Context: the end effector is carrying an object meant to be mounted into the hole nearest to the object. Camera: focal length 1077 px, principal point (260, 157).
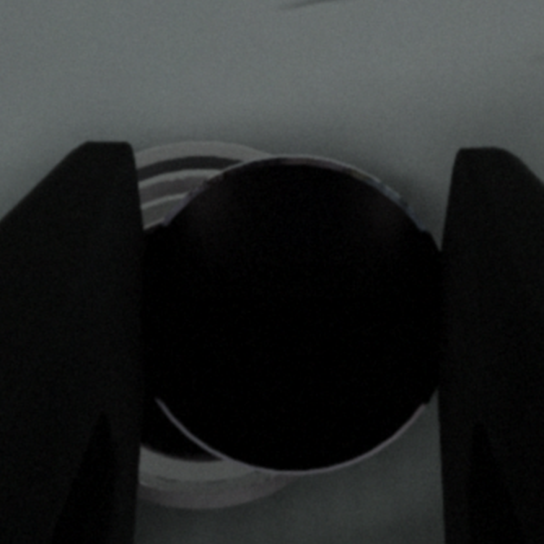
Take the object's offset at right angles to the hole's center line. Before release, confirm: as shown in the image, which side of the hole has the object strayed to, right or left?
Right

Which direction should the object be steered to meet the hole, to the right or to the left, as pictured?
It should be steered to the left.

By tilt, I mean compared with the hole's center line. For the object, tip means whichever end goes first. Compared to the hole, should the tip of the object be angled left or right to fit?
Left.

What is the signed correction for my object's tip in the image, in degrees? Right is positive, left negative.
-6°

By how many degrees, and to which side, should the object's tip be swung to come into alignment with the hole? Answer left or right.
6 degrees, left

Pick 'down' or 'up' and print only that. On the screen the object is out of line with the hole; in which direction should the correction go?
down
